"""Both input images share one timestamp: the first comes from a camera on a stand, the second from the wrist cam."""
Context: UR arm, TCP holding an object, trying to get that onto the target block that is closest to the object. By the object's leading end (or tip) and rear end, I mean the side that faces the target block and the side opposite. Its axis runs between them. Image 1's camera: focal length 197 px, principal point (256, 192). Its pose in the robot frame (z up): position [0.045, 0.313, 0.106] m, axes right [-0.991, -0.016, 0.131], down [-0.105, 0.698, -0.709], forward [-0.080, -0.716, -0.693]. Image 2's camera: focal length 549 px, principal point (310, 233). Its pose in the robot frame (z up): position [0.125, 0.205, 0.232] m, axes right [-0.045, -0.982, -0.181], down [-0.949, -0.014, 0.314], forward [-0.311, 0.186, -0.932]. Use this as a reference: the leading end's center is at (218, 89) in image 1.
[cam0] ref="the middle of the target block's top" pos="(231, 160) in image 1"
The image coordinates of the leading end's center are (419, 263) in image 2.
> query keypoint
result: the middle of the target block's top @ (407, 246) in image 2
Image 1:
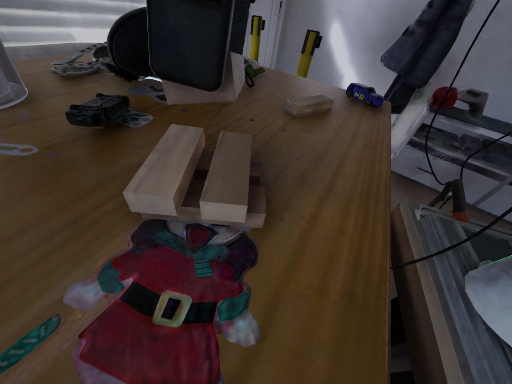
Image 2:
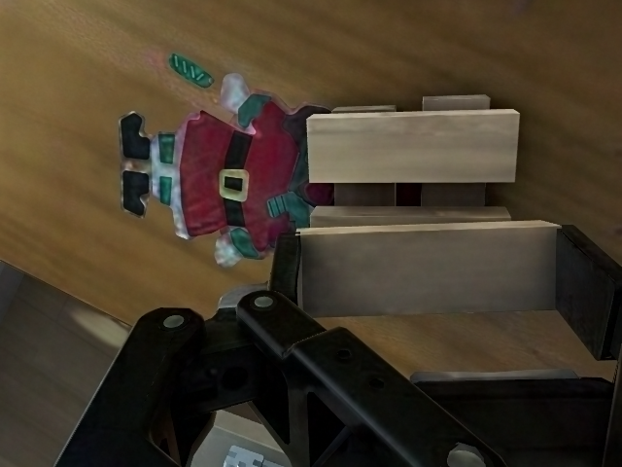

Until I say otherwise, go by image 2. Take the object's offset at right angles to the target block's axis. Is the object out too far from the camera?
No
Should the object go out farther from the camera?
Yes
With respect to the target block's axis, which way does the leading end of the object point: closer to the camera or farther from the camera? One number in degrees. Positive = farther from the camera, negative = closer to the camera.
11
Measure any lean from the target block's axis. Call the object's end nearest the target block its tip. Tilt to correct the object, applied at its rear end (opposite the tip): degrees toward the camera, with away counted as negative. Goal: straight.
-11°
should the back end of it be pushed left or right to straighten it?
left
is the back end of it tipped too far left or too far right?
right
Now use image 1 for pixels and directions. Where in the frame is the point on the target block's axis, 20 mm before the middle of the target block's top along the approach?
(233, 132)
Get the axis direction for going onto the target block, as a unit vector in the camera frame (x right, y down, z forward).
[-0.13, 0.71, 0.69]
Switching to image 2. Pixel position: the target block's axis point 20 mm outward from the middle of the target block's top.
(405, 266)
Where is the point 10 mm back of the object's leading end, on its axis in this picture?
(425, 269)
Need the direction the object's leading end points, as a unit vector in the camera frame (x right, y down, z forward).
[0.01, -0.13, 0.99]
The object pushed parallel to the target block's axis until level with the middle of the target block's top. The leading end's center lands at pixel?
(418, 224)
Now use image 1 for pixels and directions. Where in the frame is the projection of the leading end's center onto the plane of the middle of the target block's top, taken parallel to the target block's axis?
(218, 155)
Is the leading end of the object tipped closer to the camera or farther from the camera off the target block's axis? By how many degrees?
closer, 12 degrees
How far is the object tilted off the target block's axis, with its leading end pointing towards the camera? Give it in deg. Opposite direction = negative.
12
